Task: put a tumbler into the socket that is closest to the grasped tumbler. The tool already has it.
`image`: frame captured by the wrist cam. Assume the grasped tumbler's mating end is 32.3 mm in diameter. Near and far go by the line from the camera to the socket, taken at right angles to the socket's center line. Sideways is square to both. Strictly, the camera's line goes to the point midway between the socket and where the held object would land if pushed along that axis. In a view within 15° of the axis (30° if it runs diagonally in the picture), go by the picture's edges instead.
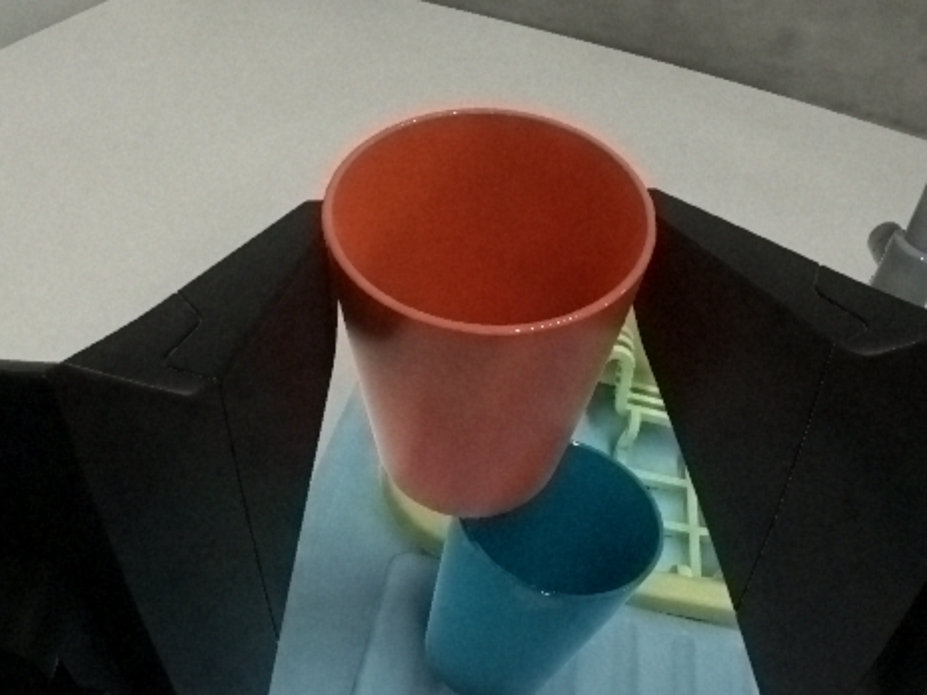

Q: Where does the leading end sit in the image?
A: (469, 439)
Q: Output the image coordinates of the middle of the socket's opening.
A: (563, 511)
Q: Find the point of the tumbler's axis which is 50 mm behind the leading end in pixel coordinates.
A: (489, 221)
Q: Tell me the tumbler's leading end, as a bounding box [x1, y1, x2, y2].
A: [377, 367, 560, 520]
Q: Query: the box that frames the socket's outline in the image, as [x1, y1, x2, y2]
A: [463, 439, 659, 594]
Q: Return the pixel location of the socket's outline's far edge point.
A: (584, 446)
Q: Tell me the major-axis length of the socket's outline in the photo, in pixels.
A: 202 px
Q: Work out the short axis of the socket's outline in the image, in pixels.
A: 145 px
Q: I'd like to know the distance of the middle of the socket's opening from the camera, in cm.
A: 15.7 cm
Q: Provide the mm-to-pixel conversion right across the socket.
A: 5.3
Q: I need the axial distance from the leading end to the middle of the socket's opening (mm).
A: 16.7 mm
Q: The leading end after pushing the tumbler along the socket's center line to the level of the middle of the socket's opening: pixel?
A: (448, 501)
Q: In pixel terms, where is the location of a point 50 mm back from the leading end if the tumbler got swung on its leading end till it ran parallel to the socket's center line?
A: (550, 179)
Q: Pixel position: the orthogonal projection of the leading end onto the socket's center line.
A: (592, 451)
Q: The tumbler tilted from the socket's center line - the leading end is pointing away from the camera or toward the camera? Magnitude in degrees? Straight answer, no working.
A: Away, 15°
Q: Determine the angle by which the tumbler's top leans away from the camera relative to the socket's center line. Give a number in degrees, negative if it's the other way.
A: -15
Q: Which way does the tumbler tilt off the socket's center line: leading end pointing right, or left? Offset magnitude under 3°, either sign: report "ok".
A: Right
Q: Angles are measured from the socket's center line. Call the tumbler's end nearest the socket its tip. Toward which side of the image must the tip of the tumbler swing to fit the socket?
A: Left
